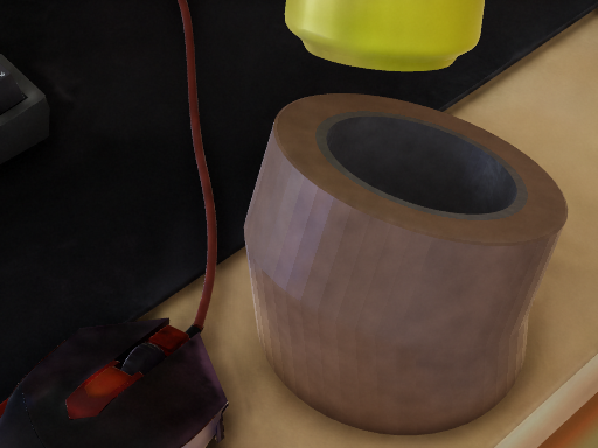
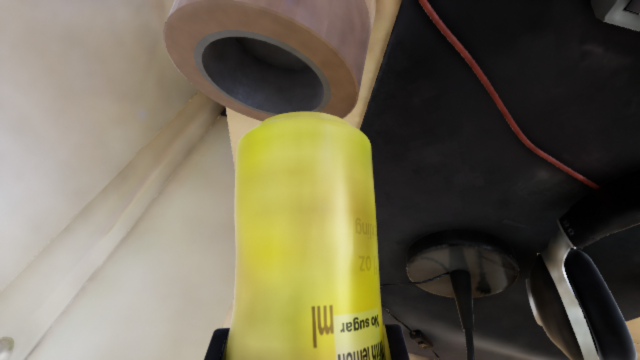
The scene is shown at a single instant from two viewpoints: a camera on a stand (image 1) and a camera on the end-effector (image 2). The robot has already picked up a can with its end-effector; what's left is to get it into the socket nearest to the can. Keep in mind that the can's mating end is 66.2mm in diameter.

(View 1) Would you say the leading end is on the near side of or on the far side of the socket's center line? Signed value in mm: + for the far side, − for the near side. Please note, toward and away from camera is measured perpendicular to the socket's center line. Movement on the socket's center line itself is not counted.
13

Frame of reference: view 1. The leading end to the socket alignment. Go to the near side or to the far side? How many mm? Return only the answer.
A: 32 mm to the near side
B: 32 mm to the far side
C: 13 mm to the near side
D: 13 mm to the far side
C

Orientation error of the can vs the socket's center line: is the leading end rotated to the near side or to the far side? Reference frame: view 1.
Near side

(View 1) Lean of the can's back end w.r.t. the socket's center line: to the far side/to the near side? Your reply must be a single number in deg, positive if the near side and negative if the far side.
-7

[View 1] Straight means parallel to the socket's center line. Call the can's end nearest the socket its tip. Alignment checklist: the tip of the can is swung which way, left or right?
right

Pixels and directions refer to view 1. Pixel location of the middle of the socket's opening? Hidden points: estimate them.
(422, 162)

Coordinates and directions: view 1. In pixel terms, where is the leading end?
(378, 54)

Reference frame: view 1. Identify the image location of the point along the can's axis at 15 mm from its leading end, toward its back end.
(383, 10)

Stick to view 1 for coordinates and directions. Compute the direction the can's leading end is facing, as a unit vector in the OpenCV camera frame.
[-0.11, 0.94, 0.32]

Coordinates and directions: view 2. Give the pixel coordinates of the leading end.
(304, 135)

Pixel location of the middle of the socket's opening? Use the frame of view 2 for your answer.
(264, 83)

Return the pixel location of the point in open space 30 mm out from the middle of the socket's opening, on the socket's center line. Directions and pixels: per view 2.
(250, 132)

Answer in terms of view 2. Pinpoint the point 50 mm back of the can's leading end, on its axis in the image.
(305, 234)

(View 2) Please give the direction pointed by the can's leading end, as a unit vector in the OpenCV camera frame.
[-0.02, -0.96, 0.27]

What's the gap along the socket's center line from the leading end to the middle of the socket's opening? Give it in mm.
27 mm

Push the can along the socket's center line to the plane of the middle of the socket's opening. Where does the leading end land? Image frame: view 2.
(315, 89)

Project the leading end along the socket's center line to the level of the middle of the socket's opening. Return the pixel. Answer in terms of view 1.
(355, 124)
